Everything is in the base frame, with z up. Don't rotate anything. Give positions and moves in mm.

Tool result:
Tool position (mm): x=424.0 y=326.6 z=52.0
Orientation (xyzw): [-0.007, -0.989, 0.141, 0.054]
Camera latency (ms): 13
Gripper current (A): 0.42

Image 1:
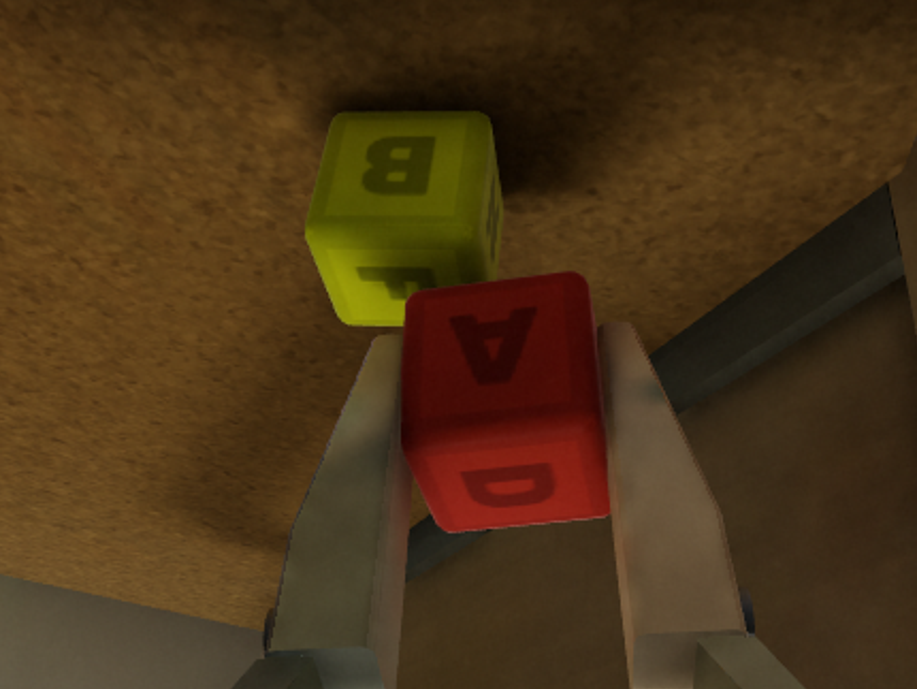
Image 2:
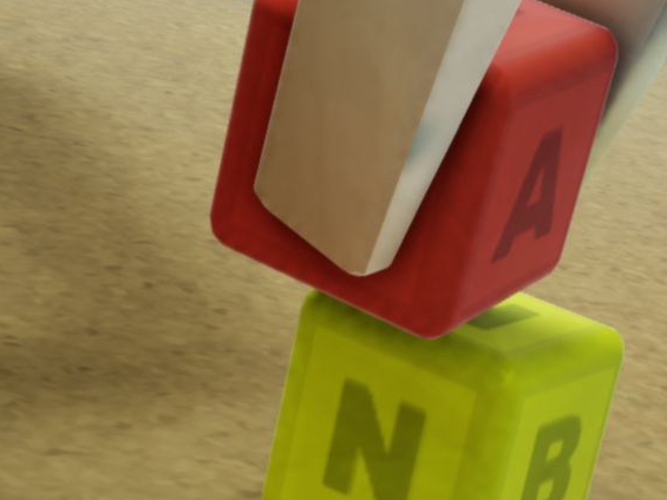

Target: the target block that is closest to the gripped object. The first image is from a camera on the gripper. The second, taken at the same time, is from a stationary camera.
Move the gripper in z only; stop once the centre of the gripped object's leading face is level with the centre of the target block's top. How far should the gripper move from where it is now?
x=0.0 y=0.0 z=-8.7
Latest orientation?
[-0.007, -0.989, 0.141, 0.054]
